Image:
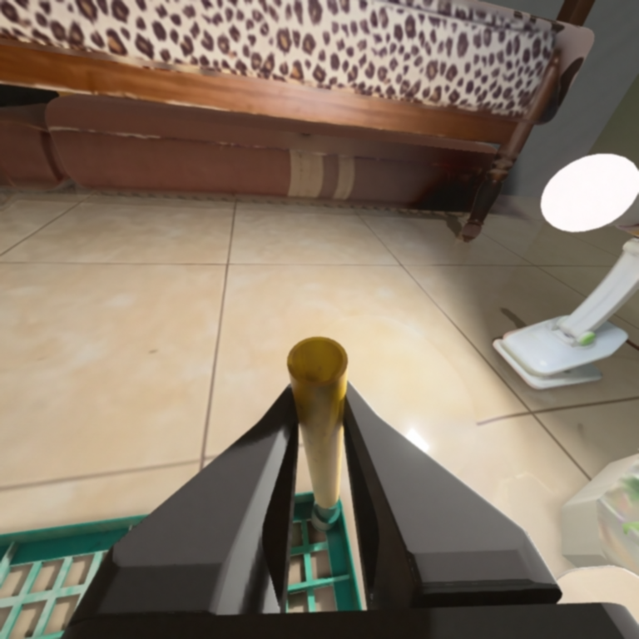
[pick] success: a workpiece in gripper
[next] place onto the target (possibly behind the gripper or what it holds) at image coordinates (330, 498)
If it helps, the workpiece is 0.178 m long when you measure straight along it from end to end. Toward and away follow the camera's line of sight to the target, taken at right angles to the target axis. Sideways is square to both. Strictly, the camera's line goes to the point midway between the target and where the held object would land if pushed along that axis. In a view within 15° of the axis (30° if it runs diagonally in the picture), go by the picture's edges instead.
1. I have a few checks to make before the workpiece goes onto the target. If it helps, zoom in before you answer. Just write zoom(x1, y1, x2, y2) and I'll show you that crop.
zoom(270, 440, 370, 540)
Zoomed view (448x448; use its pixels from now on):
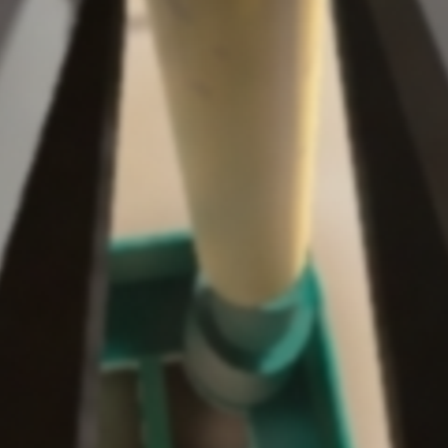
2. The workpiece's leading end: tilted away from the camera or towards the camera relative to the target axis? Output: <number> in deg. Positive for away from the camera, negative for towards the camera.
9
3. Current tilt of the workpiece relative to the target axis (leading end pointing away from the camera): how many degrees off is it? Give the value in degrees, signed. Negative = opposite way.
9
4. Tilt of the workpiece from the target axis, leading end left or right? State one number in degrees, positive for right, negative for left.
5
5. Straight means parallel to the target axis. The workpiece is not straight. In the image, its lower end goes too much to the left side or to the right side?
right
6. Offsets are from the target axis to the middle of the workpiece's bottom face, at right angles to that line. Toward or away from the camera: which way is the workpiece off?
Toward the camera
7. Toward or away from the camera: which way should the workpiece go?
Away from the camera
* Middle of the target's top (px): (269, 259)
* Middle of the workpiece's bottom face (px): (251, 240)
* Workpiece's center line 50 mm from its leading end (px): (245, 157)
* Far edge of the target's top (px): (284, 216)
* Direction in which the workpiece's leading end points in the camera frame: [0.03, 0.70, 0.71]
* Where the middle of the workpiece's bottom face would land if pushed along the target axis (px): (244, 259)
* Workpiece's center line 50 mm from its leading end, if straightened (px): (293, 116)
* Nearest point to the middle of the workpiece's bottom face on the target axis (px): (276, 240)
